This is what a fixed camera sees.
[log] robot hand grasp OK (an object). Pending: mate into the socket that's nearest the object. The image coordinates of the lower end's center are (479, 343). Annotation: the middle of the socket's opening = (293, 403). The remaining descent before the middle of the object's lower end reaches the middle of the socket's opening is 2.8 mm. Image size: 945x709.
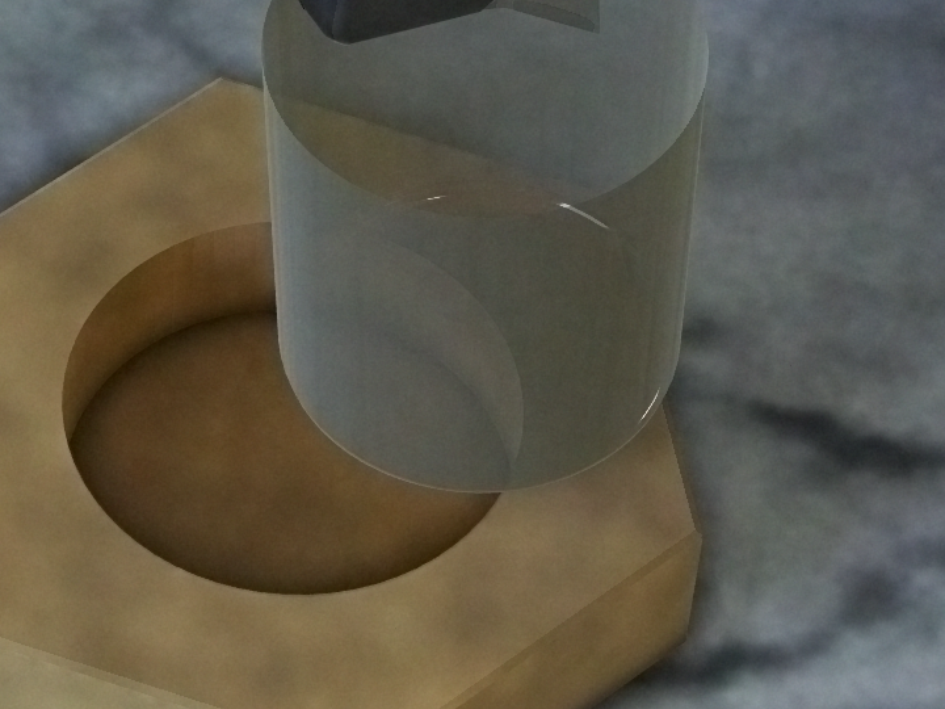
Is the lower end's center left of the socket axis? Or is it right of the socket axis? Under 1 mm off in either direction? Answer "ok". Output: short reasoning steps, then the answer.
Lower end at (479, 343), socket at (293, 403)
Gap along the axis ≈ 2.8 mm
Pushed straight in, it lands at (477, 359)
Its miss has a component of 180.2 px right
Scale that way ≈ 9.19 px/mm
Offset = 180.2 / 9.19 = 19.6 mm
Answer: Right

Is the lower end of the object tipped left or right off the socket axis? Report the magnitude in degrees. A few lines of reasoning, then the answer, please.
Lower end at (479, 343)
30 mm back along its center line: (482, 161)
If it were straight, that would be at (496, 171)
The difference has a component of 14.7 px left
At about 9.57 px/mm, that's 14.7 / 9.57 = 1.5 mm
Its upper end leans asin(1.5 / 30) = 3° that way, so its lower end points right
Answer: Right, 3 degrees

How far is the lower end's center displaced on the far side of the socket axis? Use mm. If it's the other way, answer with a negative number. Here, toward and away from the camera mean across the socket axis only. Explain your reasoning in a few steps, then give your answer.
Lower end at (479, 343), socket at (293, 403)
Gap along the axis ≈ 2.8 mm
Pushed straight in, it lands at (477, 359)
Its miss has a component of 59.0 px away from the camera
Scale that way ≈ 7.38 px/mm
Offset = 59.0 / 7.38 = 8.0 mm
Answer: 8.0

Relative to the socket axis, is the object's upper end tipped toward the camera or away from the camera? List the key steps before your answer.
Lower end at (479, 343)
30 mm back along its center line: (482, 161)
If it were straight, that would be at (496, 171)
The difference has a component of 9.2 px away from the camera
At about 7.47 px/mm, that's 9.2 / 7.47 = 1.2 mm
Its upper end leans asin(1.2 / 30) = 2° that way, so its lower end points toward the camera
Answer: Away
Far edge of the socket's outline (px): (309, 221)
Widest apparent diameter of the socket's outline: 461 px
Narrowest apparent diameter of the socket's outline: 370 px
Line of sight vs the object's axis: 39 degrees
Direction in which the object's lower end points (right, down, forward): [-0.01, 0.61, 0.79]
